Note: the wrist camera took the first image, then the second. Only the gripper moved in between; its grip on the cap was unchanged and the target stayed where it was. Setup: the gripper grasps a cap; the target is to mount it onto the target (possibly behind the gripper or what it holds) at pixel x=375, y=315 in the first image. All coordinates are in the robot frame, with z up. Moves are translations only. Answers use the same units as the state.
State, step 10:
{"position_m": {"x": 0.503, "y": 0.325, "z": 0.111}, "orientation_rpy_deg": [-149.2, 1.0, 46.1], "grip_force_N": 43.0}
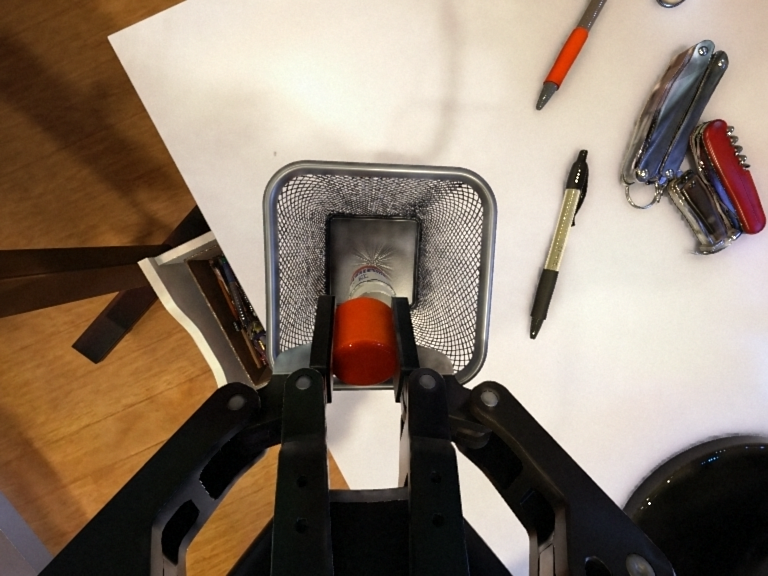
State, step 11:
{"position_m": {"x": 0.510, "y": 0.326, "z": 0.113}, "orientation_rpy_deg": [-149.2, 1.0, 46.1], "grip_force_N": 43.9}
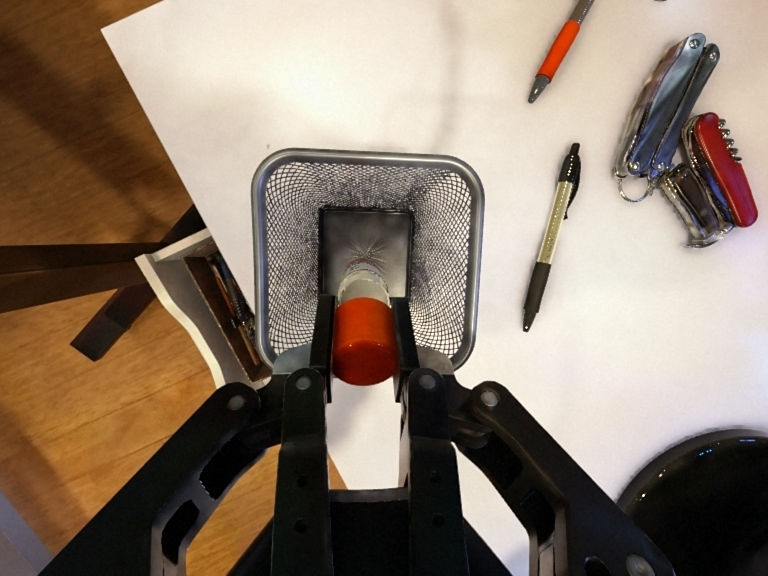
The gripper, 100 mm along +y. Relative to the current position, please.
{"x": 0.000, "y": 0.100, "z": 0.000}

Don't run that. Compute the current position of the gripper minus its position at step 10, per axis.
{"x": 0.007, "y": 0.001, "z": 0.002}
